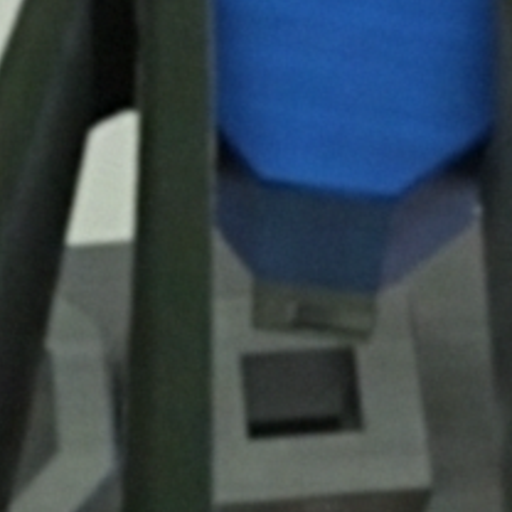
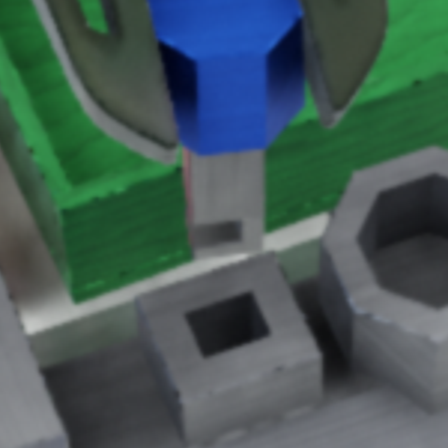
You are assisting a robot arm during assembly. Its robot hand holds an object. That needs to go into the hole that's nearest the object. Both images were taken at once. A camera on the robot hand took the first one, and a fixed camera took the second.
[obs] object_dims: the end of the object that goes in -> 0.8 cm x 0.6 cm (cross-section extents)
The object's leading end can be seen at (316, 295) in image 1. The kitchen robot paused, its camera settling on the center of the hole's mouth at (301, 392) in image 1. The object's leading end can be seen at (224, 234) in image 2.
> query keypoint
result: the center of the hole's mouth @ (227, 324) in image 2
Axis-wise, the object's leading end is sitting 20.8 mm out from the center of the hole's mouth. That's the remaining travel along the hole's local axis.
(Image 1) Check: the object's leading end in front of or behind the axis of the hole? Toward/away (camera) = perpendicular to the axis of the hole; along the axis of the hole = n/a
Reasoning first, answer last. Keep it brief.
Image 1: lower end at (316, 295), hole at (301, 392)
Image 2: lower end at (224, 234), hole at (227, 324)
Let g be the gap along the axis, d the offset away from image 1's camera, and s the offset to the right in image 1
s ≈ 0.0 mm
In image 1 it looks 6.4 mm out along the axis: 0.27 g + 0.96 d = 6.4
In image 2 it looks 9.9 mm out along the axis: 0.51 g - 0.86 d - 0.07 s = 9.9
Solving: g = 20.8 mm, d = 0.8 mm
So: Behind
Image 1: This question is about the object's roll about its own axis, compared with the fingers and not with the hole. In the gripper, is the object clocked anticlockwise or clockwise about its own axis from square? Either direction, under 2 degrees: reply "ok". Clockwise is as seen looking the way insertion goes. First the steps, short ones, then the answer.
Across its lower end, its midline runs from (255, 287) to (377, 303)
Square in the fingers, that would run from (255, 294) to (377, 295)
So it's rolled about 7° clockwise
So: Clockwise
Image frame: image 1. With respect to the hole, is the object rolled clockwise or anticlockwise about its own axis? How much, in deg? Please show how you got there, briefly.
Across its lower end, its midline runs from (255, 287) to (377, 303)
Matched to the hole, that would run from (255, 300) to (377, 290)
So it's rolled about 13° clockwise
So: Clockwise, 13 degrees
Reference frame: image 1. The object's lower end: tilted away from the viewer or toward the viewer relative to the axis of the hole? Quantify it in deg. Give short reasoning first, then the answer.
Lower end at (316, 295)
30 mm back along its center line: (335, 129)
If it were straight, that would be at (343, 123)
The difference has a component of 7.2 px toward the viewer
At about 17.09 px/mm, that's 7.2 / 17.09 = 0.4 mm
Its back end leans asin(0.4 / 30) = 1° that way, so its lower end points away from the viewer
So: Away, 1 degree
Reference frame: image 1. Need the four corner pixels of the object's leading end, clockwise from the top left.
(261, 244), (382, 260), (372, 347), (250, 330)
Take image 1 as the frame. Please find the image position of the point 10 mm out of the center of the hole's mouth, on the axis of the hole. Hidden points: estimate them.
(307, 353)
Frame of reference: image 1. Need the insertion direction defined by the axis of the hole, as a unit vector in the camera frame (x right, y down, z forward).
[0.04, 0.39, 0.92]
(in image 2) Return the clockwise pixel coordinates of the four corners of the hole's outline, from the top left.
(183, 313), (251, 290), (272, 335), (203, 359)
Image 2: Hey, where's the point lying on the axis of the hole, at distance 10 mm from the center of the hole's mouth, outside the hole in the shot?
(226, 280)
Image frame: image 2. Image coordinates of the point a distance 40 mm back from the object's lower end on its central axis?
(219, 3)
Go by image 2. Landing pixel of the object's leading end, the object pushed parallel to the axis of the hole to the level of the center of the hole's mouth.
(228, 329)
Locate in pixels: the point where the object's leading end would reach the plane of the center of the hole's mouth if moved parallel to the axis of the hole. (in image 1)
(302, 383)
